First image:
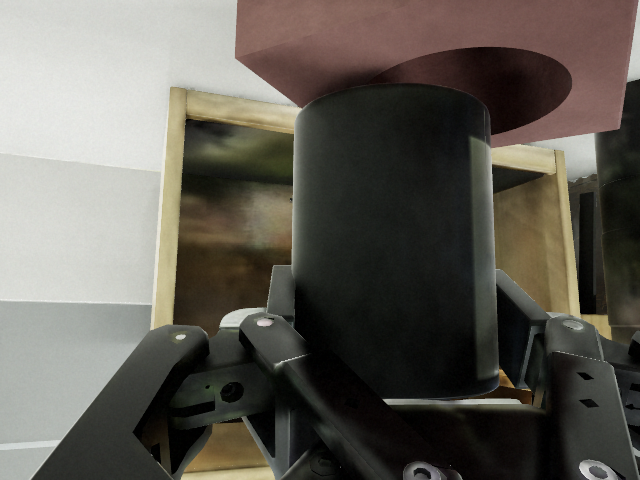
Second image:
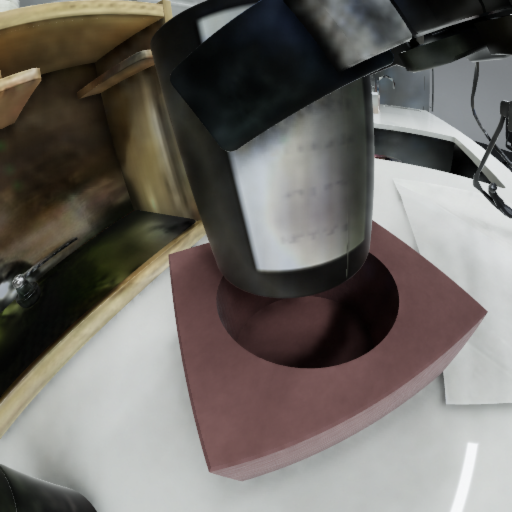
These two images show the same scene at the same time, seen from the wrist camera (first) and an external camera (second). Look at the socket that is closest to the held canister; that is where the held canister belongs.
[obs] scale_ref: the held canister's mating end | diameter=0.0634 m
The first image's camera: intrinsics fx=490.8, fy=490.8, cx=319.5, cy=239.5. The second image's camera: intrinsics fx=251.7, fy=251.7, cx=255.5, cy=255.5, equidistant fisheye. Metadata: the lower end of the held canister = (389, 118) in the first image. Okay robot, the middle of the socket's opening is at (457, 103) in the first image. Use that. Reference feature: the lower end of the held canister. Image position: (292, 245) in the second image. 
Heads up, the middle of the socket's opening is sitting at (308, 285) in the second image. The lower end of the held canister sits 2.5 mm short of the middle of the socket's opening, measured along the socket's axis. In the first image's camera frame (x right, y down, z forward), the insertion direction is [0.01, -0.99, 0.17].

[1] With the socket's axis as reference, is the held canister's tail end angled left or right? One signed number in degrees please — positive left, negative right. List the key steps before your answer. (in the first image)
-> Leading end at (389, 118)
50 mm back along its center line: (390, 270)
If it were straight, that would be at (391, 269)
The difference has a component of 1.6 px left
At about 3.19 px/mm, that's 1.6 / 3.19 = 0.5 mm
Its tail end leans asin(0.5 / 50) = 1° that way, so its leading end points right
Answer: 1

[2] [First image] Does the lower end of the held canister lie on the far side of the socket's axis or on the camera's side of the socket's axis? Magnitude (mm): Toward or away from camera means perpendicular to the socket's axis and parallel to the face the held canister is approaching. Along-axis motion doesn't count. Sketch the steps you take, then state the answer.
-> The first image: leading end at (389, 118), socket at (457, 103)
The second image: leading end at (292, 245), socket at (308, 285)
Let g be the gap along the axis, d the offset away from the first image's camera, and s the offset to the right in the first image
s ≈ -21.6 mm
In the first image it looks 2.4 mm out along the axis: 0.91 g + 0.41 d + 0.03 s = 2.4
In the second image it looks -7.0 mm across the axis (right is positive): -0.97 d + 0.23 s = -7.0
Solving: g = 2.4 mm, d = 2.1 mm
Answer: far side, 2.1 mm

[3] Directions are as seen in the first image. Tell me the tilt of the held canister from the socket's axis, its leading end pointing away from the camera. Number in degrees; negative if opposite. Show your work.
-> If it were straight, the held canister would be seen about 67° from end-on
It's seen about 71° from end-on
Its tail end leans 71 - 67 = 4° away from the camera, so its leading end points towards the camera
Answer: -4

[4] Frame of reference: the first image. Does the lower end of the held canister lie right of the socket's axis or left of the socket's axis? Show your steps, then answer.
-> Leading end at (389, 118), socket at (457, 103)
Gap along the axis ≈ 2.5 mm
Pushed straight in, it lands at (389, 111)
Its miss has a component of 68.4 px left
Scale that way ≈ 3.16 px/mm
Offset = 68.4 / 3.16 = 21.6 mm
Answer: left

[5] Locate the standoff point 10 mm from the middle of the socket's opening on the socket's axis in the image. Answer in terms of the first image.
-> (458, 133)

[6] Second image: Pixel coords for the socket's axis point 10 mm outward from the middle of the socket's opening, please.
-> (309, 262)

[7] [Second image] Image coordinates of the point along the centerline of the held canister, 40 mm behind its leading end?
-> (278, 149)

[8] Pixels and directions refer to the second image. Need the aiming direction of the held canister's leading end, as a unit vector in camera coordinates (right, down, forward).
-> [0.18, 0.80, 0.58]

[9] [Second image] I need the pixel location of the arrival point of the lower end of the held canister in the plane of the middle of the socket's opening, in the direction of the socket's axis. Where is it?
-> (292, 250)

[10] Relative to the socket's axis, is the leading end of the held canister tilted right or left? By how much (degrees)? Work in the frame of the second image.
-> right, 4°

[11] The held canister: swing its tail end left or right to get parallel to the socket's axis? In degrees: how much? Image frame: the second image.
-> right, 4°
